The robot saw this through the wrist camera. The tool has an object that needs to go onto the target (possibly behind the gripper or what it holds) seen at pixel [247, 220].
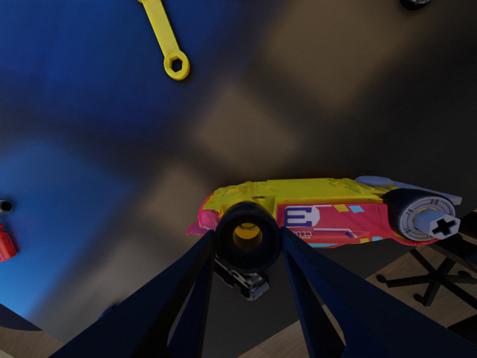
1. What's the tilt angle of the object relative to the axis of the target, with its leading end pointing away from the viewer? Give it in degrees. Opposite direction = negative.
4.3

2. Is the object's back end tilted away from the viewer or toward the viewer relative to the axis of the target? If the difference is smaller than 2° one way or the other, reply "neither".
Toward

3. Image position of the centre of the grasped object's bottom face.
[246, 226]

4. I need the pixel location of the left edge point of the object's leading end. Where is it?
[220, 225]

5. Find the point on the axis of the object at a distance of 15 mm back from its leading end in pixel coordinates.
[247, 236]

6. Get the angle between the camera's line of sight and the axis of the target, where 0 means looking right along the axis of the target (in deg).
28.8°

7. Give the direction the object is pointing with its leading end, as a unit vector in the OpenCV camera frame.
[0.03, -0.15, 0.99]

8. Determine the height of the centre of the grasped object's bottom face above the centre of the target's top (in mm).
10.7 mm

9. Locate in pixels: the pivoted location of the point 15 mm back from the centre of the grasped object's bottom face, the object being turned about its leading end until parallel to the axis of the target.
[246, 238]

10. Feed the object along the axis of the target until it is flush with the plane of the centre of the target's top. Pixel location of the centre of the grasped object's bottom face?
[247, 220]
